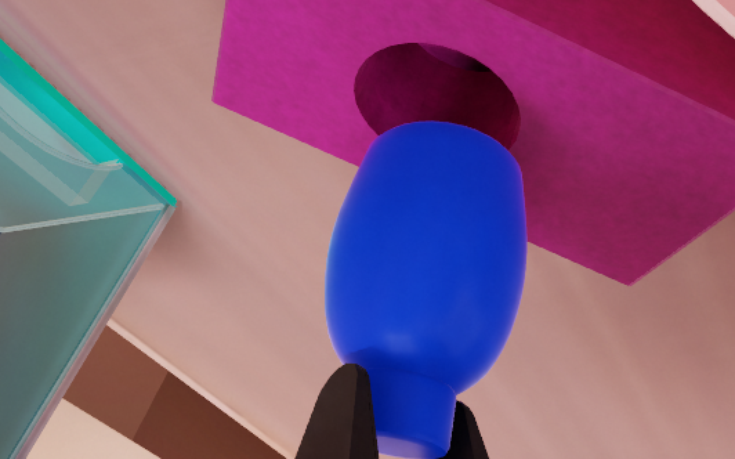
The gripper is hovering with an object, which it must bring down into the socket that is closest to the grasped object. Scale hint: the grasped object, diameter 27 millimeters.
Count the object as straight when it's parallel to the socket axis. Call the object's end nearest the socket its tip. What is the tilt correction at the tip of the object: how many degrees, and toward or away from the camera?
4.5° away from the camera

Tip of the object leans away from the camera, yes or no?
No

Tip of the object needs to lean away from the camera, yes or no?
Yes

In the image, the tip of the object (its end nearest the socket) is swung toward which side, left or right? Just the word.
left

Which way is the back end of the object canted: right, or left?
It's canted right.

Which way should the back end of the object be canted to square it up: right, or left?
It should be canted left.

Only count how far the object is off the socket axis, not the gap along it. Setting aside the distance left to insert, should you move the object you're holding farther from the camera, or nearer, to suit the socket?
Farther

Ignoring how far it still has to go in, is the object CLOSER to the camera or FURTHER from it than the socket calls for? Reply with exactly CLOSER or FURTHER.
CLOSER

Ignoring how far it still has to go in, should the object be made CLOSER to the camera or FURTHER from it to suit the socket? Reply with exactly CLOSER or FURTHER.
FURTHER

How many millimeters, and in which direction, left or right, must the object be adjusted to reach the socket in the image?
4.1 mm, left

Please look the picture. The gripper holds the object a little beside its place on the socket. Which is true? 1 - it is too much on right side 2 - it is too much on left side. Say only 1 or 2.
1

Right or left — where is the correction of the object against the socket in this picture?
Left
